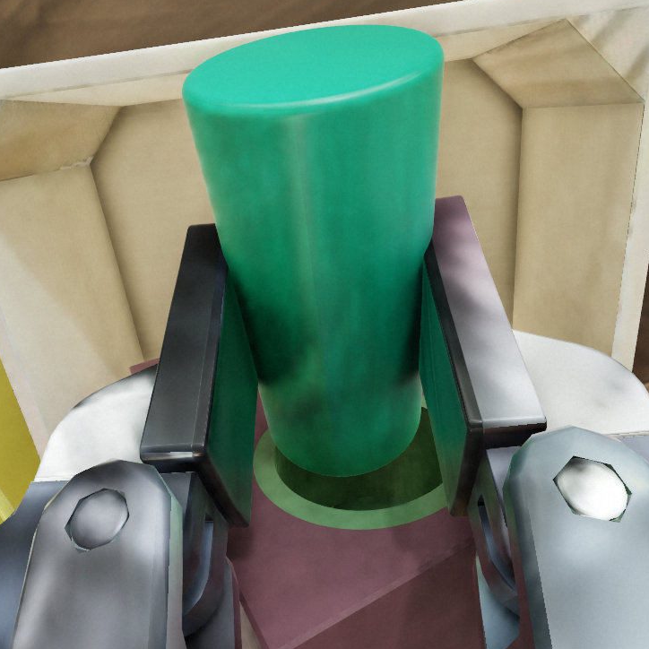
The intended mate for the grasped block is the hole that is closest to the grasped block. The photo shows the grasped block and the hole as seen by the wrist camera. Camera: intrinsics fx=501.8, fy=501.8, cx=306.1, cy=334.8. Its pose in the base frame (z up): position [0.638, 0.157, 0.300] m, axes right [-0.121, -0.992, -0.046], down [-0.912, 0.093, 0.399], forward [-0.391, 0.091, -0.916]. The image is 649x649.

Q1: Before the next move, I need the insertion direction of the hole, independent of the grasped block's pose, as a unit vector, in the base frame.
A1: [-1.00, 0.00, 0.00]

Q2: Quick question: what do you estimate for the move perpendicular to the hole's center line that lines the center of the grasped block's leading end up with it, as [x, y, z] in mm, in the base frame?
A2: [0.0, -3.4, 4.0]

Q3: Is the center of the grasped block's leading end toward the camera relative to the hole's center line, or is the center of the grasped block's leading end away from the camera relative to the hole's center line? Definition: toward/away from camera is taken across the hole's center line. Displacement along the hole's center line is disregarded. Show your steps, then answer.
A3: Leading end at (343, 411), hole at (364, 444)
Gap along the axis ≈ 5.0 mm
Pushed straight in, it lands at (345, 433)
Its miss has a component of 12.8 px away from the camera
Scale that way ≈ 3.12 px/mm
Offset = 12.8 / 3.12 = 4.1 mm
Answer: away

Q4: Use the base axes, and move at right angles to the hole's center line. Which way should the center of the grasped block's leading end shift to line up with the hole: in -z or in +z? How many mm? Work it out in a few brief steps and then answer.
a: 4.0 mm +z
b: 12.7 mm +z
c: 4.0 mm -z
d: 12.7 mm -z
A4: Move right ≈ 3.3 mm, along [0.00, -1.00, -0.02]
Move away from the camera ≈ -4.1 mm, along [0.00, 0.02, -1.00]
z: 3.3 × -0.02 + -4.1 × -1.0 = 4.0 mm
Answer: a

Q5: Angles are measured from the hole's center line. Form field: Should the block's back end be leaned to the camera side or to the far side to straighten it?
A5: The back end should be leaned 19° to the far side.

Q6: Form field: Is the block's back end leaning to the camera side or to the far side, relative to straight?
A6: The back end leans 19° to the camera side.

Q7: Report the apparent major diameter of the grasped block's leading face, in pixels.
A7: 152

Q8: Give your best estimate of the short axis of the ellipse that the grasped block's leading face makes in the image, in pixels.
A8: 121

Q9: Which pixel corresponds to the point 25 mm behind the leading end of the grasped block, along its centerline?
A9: (330, 311)

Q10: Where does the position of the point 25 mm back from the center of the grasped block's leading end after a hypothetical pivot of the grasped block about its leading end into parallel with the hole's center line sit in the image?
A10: (329, 286)
